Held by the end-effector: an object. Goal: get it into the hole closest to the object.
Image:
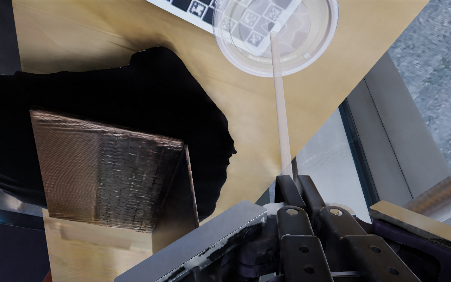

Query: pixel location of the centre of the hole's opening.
[273, 28]

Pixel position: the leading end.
[273, 34]

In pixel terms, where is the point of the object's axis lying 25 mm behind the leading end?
[275, 56]

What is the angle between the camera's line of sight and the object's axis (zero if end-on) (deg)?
39

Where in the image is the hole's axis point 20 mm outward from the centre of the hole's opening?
[274, 42]

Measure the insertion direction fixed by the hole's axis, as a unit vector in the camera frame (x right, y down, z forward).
[0.03, -0.75, 0.67]

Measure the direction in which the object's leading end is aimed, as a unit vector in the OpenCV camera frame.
[0.02, -0.84, 0.55]

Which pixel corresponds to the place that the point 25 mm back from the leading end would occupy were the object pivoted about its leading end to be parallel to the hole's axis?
[275, 52]

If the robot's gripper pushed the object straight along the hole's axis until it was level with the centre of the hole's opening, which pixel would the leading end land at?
[272, 25]

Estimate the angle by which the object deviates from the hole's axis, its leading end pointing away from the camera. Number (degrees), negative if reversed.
-8

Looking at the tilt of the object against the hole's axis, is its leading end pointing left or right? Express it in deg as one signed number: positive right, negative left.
+1

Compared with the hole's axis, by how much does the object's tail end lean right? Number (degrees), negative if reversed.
-1

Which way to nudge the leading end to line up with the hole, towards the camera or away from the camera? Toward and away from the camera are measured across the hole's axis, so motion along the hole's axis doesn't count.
Away

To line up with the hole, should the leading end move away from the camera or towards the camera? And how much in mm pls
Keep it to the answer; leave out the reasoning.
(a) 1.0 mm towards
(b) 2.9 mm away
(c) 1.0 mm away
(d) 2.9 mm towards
b

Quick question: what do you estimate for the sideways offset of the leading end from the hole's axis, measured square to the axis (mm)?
2.9
